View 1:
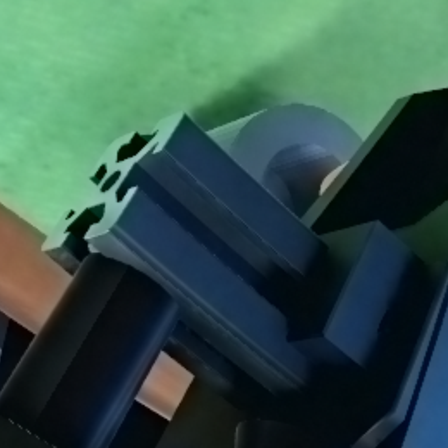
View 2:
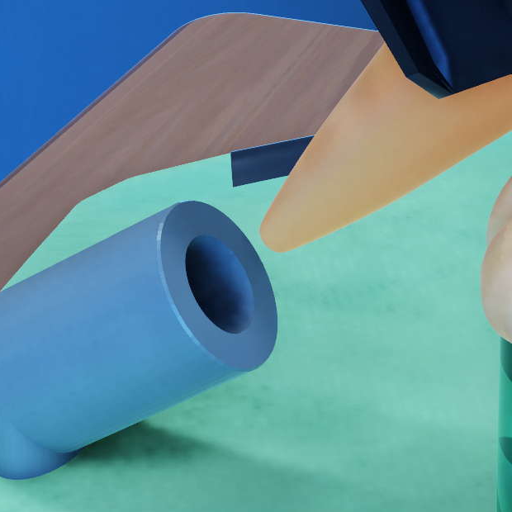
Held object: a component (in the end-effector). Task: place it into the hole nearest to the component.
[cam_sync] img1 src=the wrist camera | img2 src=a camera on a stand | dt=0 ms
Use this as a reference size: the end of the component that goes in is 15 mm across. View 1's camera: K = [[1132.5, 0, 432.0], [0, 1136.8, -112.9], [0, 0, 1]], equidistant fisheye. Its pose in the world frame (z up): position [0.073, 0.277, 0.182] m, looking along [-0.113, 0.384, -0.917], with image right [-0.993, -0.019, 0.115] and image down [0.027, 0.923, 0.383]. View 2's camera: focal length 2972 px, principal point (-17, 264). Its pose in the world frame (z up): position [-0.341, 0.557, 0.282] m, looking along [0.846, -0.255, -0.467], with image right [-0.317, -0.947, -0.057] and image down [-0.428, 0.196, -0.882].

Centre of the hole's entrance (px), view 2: (220, 284)
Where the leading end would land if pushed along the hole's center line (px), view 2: (217, 266)
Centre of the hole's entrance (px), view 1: (309, 198)
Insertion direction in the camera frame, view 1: [-0.64, 0.35, 0.68]
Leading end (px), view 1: (334, 192)
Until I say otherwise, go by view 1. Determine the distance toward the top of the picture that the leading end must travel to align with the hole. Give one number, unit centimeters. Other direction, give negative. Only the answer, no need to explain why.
0.0
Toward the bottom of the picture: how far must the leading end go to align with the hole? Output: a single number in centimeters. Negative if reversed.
0.0
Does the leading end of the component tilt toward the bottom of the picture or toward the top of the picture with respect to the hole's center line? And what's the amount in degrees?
8° up
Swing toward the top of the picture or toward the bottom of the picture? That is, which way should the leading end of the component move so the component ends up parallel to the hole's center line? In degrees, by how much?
8° down
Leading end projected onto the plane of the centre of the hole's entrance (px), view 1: (292, 203)
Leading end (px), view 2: (268, 241)
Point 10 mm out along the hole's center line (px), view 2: (265, 262)
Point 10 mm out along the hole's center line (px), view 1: (346, 188)
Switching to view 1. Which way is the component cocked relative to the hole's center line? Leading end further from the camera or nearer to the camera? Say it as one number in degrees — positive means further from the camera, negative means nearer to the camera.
10
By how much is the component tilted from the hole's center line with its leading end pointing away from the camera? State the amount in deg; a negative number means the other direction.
10
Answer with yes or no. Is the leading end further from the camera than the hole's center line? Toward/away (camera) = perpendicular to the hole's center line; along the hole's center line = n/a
No
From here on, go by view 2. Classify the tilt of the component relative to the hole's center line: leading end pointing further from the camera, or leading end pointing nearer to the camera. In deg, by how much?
1° further
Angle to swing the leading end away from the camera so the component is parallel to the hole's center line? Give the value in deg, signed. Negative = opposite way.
-1
